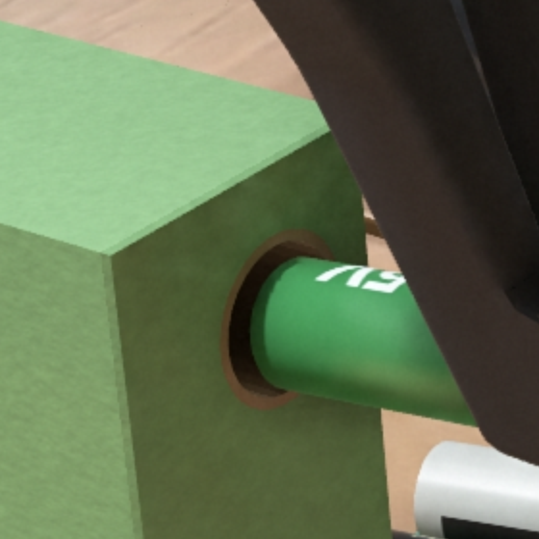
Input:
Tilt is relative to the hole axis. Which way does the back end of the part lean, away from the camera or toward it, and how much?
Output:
Toward the camera, 2 degrees.

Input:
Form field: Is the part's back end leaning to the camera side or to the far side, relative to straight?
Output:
The back end leans 2° to the camera side.

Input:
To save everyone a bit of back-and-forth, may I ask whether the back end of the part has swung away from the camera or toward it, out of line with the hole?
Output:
Toward

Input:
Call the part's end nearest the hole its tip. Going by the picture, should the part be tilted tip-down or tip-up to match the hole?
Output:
tip-up

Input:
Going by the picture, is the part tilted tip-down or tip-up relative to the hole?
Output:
tip-down

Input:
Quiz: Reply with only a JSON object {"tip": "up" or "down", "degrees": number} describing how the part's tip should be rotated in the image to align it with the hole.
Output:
{"tip": "up", "degrees": 5}
